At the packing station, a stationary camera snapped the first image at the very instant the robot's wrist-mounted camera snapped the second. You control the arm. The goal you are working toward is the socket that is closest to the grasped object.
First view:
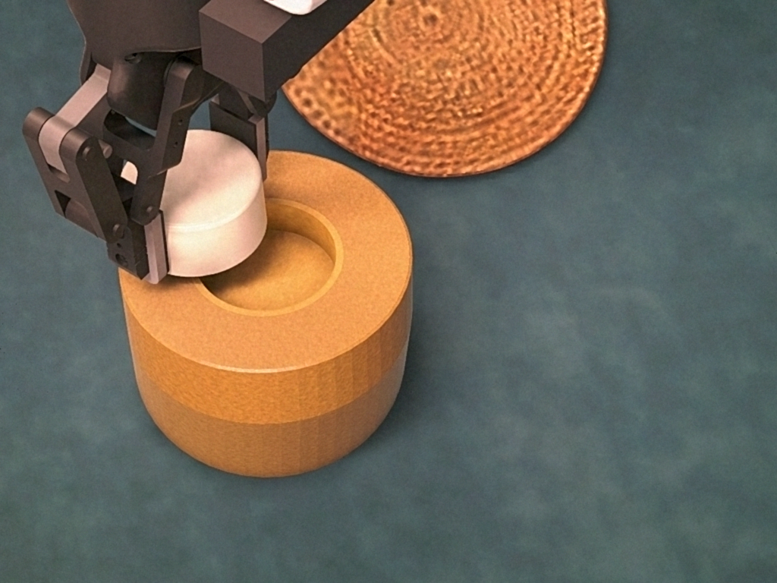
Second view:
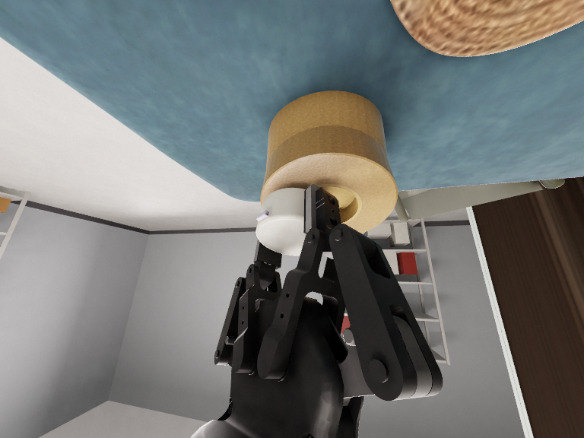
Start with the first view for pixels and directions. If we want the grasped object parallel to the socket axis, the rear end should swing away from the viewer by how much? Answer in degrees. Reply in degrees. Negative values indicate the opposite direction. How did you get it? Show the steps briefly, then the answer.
Leading end at [197, 225]
20 mm back along its center line: [191, 189]
If it were straight, that would be at [193, 191]
The difference has a component of 1.7 px away from the viewer
At about 1.92 px/mm, that's 1.7 / 1.92 = 0.9 mm
Its rear end leans asin(0.9 / 20) = 3° that way, so its leading end points toward the viewer
Answer: -3
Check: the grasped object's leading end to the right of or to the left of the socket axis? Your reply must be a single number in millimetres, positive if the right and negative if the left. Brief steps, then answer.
Leading end at [197, 225], socket at [265, 255]
Gap along the axis ≈ 10.6 mm
Pushed straight in, it lands at [199, 243]
Its miss has a component of 64.7 px to the left
Scale that way ≈ 2.56 px/mm
Offset = 64.7 / 2.56 = 25.3 mm
Answer: -25.3
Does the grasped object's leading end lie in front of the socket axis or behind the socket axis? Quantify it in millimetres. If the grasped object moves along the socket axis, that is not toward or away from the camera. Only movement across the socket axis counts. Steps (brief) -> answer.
The first view: leading end at [197, 225], socket at [265, 255]
The second view: leading end at [295, 211], socket at [325, 209]
Let g be the gap along the axis, d the offset away from the first view's camera, and s the offset to the right in the first view
s ≈ -25.3 mm
In the first view it looks 13.8 mm out along the axis: 0.66 g + 0.75 d + 0.02 s = 13.8
In the second view it looks 1.1 mm out along the axis: 0.79 g - 0.61 d + 0.05 s = 1.1
Solving: g = 10.6 mm, d = 9.8 mm
Answer: behind, 9.8 mm
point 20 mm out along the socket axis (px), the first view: [262, 221]
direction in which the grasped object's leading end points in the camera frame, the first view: [0.04, 0.67, 0.74]
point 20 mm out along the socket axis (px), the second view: [326, 228]
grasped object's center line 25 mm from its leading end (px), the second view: [292, 237]
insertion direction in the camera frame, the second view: [0.07, -0.82, 0.57]
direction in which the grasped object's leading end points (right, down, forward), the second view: [0.10, -0.79, 0.60]
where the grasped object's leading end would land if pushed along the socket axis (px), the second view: [296, 201]
